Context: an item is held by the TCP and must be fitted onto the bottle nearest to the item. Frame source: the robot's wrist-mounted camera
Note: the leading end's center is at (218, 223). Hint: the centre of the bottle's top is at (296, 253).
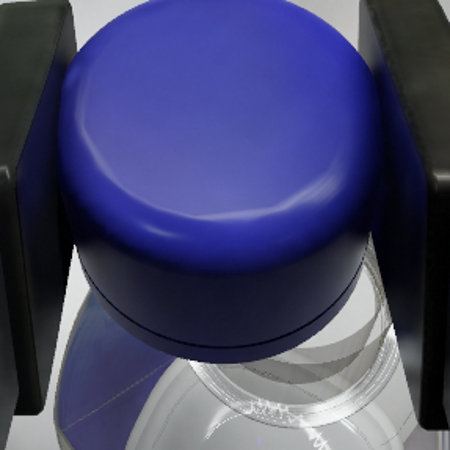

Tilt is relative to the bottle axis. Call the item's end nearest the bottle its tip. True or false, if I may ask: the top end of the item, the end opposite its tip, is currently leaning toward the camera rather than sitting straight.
False

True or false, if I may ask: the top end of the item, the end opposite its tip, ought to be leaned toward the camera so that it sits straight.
True

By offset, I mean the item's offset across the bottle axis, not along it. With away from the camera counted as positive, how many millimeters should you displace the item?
3 mm

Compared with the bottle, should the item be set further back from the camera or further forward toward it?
Further back

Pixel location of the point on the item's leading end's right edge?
(366, 233)

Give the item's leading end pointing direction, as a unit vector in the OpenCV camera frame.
[0.10, 0.65, 0.75]

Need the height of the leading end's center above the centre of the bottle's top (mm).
16 mm

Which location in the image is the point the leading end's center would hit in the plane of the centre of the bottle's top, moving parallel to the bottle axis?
(221, 272)
